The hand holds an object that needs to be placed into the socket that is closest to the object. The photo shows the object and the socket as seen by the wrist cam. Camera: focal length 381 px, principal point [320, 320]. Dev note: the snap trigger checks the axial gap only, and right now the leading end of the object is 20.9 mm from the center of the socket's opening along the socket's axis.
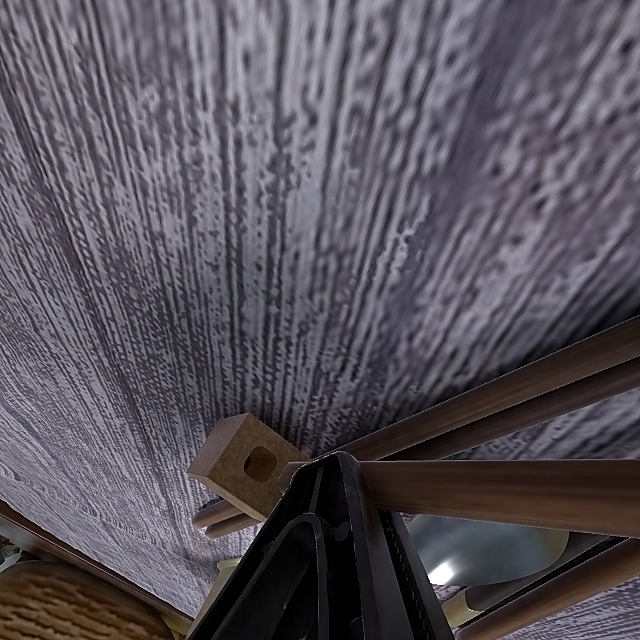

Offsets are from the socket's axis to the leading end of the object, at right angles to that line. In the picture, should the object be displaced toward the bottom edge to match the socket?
No
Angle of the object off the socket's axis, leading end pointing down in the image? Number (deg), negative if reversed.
3
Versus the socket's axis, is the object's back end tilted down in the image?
no
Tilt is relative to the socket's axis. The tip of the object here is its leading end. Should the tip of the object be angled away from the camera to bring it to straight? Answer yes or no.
yes
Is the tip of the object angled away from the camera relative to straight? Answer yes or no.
no
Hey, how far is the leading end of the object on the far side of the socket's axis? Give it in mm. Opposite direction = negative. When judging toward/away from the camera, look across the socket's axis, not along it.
0
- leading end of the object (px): [290, 480]
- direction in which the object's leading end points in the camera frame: [-0.66, 0.27, 0.71]
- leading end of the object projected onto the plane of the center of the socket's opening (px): [258, 475]
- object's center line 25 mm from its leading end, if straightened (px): [351, 490]
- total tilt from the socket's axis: 12°
